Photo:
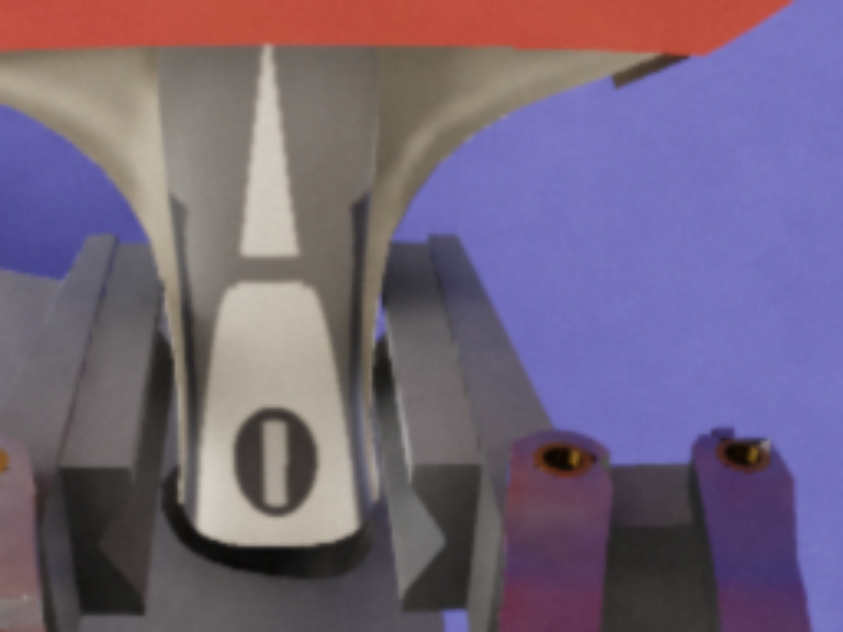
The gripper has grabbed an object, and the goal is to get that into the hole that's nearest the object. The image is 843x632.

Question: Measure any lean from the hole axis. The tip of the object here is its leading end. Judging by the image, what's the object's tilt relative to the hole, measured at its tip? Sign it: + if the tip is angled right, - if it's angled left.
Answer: 12°
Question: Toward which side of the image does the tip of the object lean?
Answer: Right
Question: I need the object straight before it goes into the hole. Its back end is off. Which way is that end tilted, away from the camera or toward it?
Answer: Toward the camera.
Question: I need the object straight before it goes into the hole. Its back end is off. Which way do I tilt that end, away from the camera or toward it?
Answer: Away from the camera.
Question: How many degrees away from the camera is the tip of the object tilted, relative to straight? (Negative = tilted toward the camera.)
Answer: 12°
